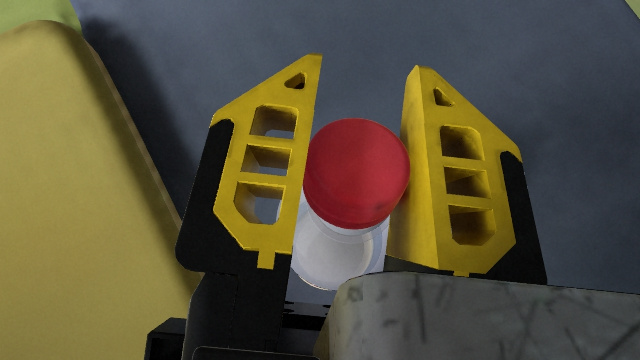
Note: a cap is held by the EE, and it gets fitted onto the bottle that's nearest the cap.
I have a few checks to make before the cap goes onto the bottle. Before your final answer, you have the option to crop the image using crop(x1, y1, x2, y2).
crop(240, 90, 420, 270)
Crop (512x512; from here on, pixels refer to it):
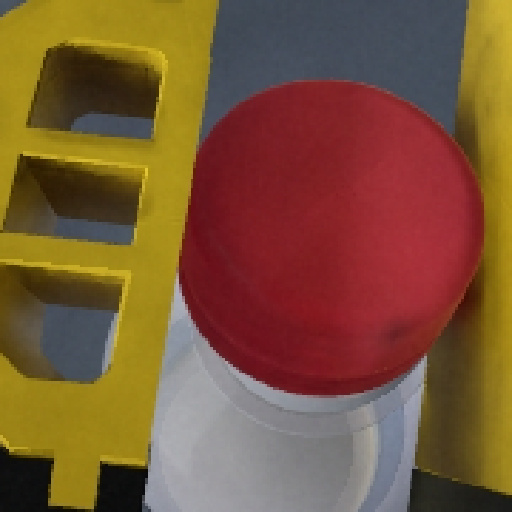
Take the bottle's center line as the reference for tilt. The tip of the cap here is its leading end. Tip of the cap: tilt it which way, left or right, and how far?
5° to the right
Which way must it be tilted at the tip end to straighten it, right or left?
right
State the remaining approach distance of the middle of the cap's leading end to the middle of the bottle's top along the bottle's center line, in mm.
Can't tell exactly from nearly end-on: probably 1 to 16 mm. A look from the side would help.
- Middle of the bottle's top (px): (325, 284)
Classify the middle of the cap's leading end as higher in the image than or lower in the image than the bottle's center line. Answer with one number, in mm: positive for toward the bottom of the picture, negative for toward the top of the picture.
-0.4
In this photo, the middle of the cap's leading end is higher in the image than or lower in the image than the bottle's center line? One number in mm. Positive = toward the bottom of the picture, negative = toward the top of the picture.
-0.4
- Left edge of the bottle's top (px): (204, 284)
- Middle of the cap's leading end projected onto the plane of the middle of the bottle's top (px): (310, 281)
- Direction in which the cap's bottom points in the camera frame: [-0.10, 0.48, 0.87]
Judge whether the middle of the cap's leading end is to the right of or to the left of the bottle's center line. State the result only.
Left
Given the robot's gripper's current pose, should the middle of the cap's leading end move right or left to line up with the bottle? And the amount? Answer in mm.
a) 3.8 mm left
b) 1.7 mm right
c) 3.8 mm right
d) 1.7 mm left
b
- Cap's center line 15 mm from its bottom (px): (338, 201)
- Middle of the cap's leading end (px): (314, 269)
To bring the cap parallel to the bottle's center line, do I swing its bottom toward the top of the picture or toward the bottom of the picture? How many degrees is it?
Up, 15°
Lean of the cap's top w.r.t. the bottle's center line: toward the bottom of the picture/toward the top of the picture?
Up
